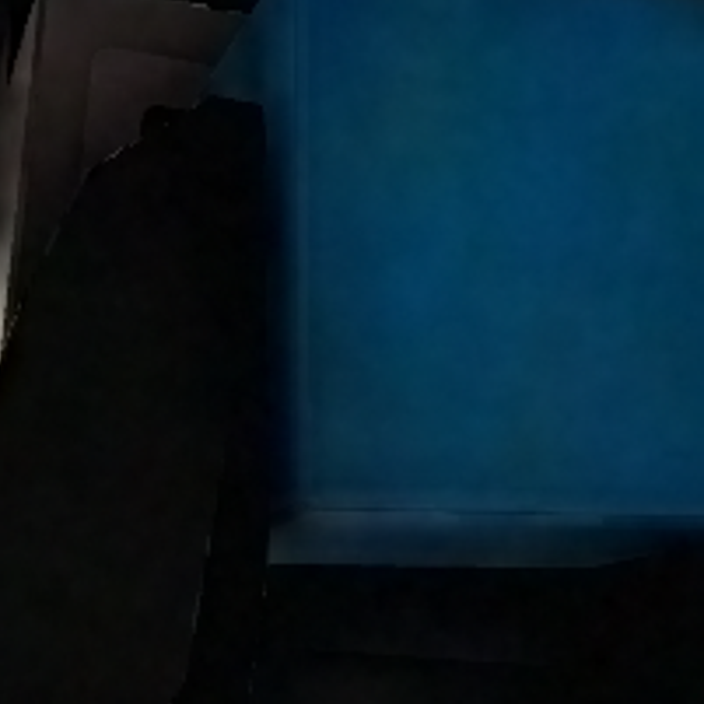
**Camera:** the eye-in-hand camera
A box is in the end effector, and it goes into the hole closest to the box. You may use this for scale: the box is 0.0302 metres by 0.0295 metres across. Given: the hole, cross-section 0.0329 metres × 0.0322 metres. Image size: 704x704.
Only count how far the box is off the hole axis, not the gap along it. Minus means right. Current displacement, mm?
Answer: -1.6 mm

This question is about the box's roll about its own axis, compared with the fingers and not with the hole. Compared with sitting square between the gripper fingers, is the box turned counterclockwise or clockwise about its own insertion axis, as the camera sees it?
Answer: Counterclockwise

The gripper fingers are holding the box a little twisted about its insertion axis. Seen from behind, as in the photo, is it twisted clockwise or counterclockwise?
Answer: Counterclockwise

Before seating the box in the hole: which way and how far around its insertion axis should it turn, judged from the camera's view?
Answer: clockwise 4.2°
